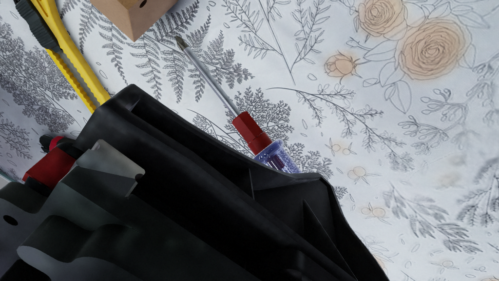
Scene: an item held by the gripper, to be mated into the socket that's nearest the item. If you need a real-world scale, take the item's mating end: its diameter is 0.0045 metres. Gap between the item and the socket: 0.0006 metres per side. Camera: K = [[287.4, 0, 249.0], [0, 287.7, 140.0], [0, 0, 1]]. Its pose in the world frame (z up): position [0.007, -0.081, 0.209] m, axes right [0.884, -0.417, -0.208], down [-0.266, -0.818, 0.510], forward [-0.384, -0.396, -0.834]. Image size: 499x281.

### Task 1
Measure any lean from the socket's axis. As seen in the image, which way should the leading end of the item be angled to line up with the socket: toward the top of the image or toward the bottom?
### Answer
bottom
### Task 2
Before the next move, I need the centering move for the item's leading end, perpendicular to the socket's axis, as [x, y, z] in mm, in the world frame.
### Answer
[0.6, 0.2, 0.2]
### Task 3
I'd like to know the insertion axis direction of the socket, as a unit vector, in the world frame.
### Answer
[-0.37, 0.93, 0.00]
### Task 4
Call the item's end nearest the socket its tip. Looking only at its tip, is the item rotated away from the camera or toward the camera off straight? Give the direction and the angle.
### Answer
Away from the camera, 17°
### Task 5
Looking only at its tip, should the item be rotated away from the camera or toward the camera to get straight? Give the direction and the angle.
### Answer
Toward the camera, 17°
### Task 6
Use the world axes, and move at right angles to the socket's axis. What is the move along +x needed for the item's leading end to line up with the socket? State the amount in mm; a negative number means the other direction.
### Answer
+0.6
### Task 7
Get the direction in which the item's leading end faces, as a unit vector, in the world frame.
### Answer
[-0.36, 0.87, -0.33]
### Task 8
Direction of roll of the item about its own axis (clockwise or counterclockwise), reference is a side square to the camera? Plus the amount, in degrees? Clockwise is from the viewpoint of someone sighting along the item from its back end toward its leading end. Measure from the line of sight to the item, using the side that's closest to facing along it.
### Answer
Unclear from this view: somewhere between 35 degrees clockwise and 23 degrees counterclockwise. I'd look again from closer, or from another side.
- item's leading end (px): [175, 36]
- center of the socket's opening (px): [143, 3]
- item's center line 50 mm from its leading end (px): [230, 105]
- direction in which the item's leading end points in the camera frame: [-0.62, -0.79, 0.06]
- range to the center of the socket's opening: 18.2 cm
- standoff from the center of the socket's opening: 23.1 mm
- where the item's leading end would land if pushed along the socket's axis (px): [142, 4]
